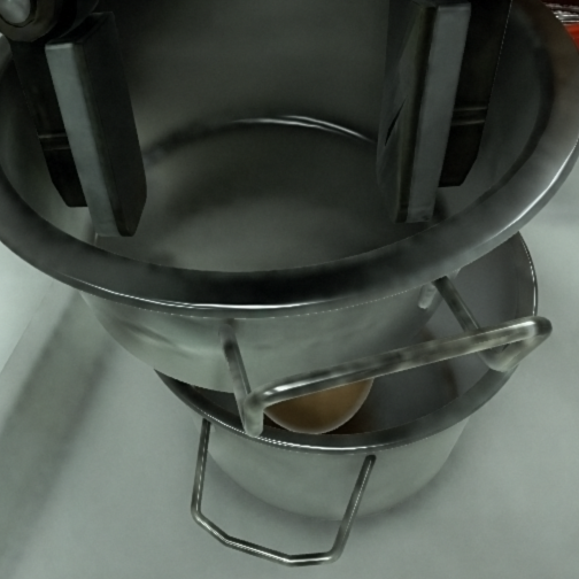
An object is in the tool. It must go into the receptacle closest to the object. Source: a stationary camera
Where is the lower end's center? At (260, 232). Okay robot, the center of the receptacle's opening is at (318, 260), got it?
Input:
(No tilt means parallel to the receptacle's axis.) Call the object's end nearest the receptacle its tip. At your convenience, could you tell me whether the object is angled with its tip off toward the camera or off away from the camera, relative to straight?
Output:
Away
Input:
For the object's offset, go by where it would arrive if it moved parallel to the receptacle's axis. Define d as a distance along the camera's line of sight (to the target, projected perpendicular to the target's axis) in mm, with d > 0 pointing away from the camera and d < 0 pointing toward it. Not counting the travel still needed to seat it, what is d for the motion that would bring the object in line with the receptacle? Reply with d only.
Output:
-1.6
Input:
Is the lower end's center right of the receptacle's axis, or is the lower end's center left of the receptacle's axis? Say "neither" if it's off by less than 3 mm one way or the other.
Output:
left
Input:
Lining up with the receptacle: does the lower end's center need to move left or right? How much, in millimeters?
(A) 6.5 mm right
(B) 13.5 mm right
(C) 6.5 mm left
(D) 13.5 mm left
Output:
B
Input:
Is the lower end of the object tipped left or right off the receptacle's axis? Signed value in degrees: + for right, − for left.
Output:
-3
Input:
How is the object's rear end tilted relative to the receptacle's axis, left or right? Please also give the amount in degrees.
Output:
3° right
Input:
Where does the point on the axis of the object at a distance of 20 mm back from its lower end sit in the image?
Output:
(256, 169)
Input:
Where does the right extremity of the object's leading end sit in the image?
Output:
(440, 223)
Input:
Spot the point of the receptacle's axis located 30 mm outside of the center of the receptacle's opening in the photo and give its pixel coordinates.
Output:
(317, 164)
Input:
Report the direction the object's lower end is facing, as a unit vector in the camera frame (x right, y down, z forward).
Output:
[0.11, 0.58, 0.81]
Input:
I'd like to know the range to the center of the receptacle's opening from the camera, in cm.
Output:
13.1 cm
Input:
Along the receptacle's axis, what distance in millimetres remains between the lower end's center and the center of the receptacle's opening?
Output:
10.1 mm
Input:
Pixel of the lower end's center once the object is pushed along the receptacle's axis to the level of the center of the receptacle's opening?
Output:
(263, 260)
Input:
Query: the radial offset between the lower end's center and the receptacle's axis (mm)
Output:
13.6
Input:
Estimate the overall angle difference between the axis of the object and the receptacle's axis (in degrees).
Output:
4
